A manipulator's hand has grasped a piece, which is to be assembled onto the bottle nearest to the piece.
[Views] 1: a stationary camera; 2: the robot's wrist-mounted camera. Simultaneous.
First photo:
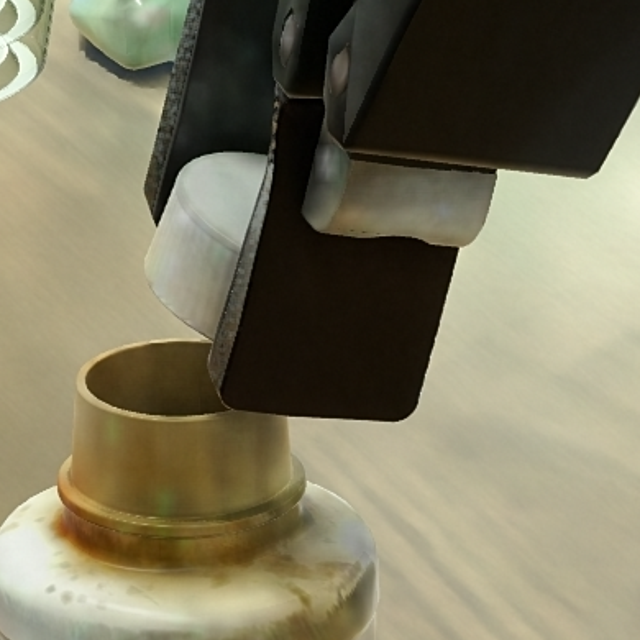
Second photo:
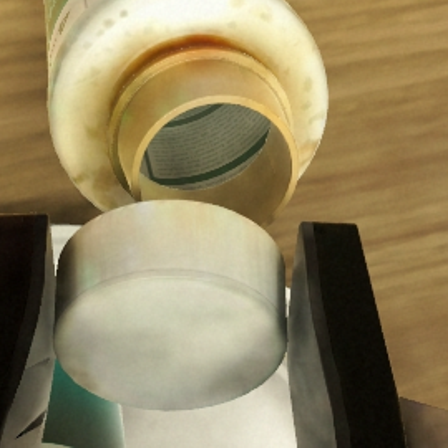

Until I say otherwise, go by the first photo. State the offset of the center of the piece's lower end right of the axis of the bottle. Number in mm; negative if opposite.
10

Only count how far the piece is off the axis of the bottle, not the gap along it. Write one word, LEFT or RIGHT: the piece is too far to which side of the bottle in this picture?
RIGHT

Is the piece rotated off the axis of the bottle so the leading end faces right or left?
left

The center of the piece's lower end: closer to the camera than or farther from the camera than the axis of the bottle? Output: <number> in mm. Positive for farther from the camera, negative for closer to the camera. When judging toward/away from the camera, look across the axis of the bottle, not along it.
-5

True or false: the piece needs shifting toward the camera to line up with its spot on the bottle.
False

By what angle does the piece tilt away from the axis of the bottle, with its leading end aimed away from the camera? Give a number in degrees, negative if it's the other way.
3.9

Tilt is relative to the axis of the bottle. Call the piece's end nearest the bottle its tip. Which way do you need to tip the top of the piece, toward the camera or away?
away
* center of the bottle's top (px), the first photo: (179, 377)
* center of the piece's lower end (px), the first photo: (268, 308)
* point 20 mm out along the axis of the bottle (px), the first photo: (175, 203)
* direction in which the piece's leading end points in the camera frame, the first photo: [-0.34, 0.83, 0.43]
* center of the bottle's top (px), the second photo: (216, 174)
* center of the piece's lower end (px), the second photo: (171, 274)
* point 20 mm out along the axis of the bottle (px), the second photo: (247, 254)
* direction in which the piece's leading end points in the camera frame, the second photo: [-0.02, -0.68, 0.74]
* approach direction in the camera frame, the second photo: [-0.16, -0.42, 0.89]
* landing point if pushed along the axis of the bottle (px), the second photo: (161, 233)
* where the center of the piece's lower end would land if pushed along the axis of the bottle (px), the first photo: (269, 396)

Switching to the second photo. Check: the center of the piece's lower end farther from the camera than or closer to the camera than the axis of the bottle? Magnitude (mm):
farther, 6 mm

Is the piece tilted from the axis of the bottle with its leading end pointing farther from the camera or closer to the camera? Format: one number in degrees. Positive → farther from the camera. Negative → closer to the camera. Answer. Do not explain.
-15.0

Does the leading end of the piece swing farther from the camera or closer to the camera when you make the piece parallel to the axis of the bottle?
farther
